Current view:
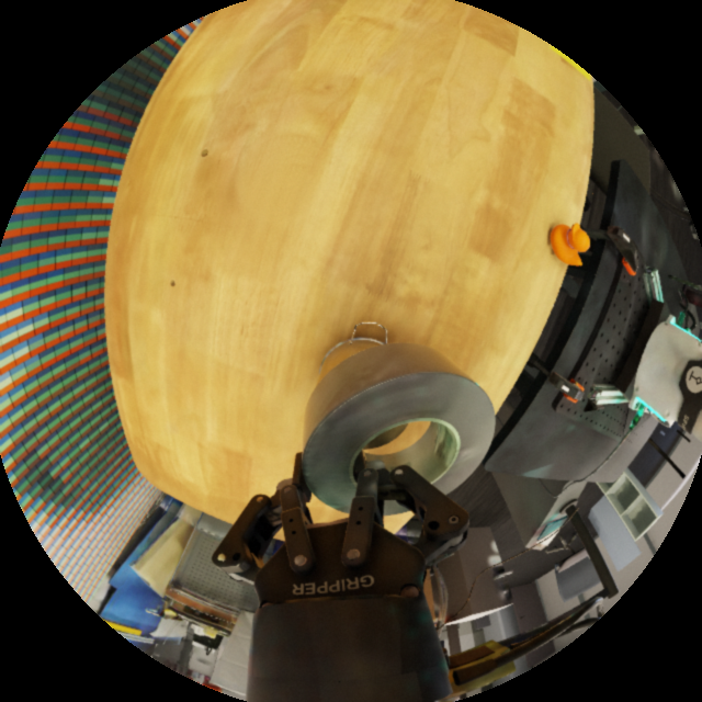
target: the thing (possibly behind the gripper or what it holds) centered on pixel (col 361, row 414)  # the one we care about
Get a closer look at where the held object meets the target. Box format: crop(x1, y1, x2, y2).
crop(250, 280, 530, 560)
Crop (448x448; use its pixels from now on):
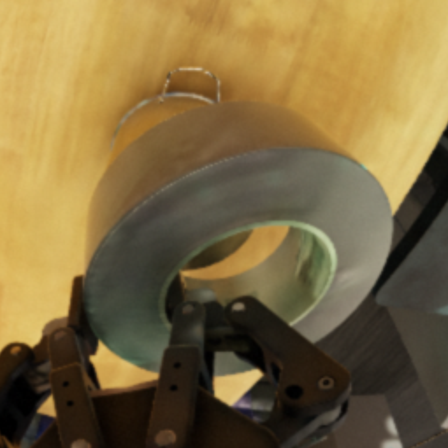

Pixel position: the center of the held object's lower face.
x=225, y=228

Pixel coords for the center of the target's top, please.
x=178, y=215

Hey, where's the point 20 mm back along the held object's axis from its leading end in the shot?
x=235, y=253

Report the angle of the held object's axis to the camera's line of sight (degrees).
42

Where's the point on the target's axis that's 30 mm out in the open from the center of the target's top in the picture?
x=178, y=250

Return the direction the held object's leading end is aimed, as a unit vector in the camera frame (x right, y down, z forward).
[-0.12, -0.38, 0.92]

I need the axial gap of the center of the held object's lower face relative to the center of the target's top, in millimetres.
16.2

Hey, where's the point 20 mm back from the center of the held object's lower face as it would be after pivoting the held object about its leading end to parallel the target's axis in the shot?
x=229, y=254

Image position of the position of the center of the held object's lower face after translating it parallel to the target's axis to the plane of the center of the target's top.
x=222, y=210

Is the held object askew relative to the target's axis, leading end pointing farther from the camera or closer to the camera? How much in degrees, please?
1° closer

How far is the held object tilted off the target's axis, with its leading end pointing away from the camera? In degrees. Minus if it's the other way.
-1

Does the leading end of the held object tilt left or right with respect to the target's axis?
left

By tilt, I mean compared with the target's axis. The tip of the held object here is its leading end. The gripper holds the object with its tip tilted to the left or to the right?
The tip is tilted to the left.
